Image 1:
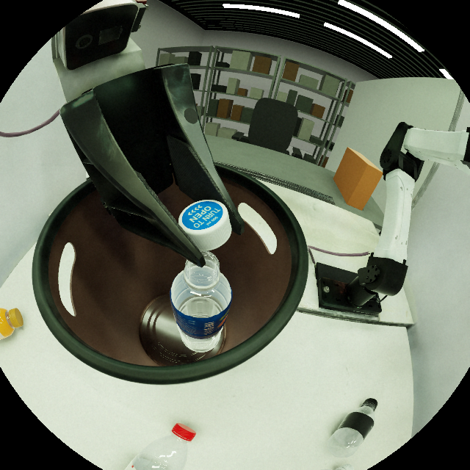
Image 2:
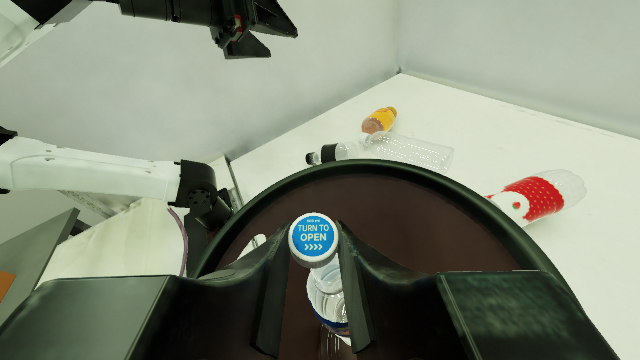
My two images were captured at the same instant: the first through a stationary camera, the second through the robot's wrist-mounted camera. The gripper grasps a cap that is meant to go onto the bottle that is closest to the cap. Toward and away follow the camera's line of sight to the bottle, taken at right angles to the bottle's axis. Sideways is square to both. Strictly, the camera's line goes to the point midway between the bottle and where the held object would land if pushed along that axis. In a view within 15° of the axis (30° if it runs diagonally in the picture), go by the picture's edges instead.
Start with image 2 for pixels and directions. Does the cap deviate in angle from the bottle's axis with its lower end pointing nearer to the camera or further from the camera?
Further
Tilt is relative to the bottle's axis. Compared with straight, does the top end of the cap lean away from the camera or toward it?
toward
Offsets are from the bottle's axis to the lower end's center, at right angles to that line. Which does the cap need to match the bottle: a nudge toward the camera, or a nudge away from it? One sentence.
It needs a nudge toward the camera.
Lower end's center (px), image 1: [207, 231]
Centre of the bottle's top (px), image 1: [202, 261]
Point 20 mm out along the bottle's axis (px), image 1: [203, 244]
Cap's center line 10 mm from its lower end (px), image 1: [203, 220]
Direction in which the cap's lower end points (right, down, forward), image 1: [0.11, 0.66, 0.74]
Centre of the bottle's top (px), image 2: [326, 265]
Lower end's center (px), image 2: [313, 243]
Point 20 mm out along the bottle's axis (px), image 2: [319, 254]
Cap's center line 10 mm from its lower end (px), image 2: [313, 237]
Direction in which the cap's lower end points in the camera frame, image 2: [0.00, 0.57, 0.82]
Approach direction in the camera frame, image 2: [0.25, 0.67, 0.70]
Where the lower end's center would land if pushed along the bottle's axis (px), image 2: [325, 263]
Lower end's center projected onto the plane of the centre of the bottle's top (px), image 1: [204, 262]
